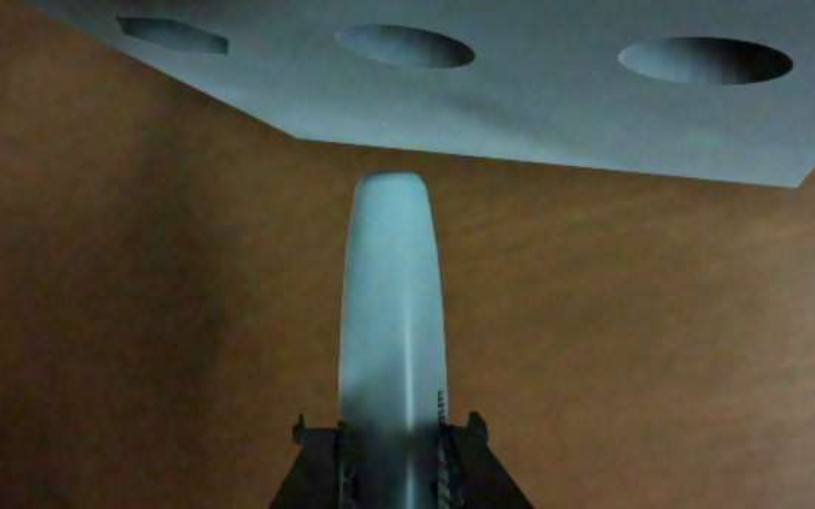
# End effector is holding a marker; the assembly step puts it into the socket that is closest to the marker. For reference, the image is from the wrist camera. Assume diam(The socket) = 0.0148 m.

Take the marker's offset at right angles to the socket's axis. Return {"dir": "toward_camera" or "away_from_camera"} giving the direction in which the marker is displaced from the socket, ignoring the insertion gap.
{"dir": "away_from_camera"}
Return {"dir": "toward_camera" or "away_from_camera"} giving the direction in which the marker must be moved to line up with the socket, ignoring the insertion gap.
{"dir": "toward_camera"}
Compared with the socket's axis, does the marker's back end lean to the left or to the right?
Right
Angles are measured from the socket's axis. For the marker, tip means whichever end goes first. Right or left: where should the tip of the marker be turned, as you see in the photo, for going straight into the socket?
right
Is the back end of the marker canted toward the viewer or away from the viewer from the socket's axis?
Away
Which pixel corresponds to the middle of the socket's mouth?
(405, 48)
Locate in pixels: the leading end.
(390, 171)
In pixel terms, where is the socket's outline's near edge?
(408, 26)
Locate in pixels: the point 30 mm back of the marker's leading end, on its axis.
(393, 439)
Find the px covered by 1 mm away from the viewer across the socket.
2.6
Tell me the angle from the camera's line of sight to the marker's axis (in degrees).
86°
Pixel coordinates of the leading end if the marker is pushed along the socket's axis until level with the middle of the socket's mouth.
(406, 69)
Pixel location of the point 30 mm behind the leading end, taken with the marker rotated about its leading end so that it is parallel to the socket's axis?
(347, 438)
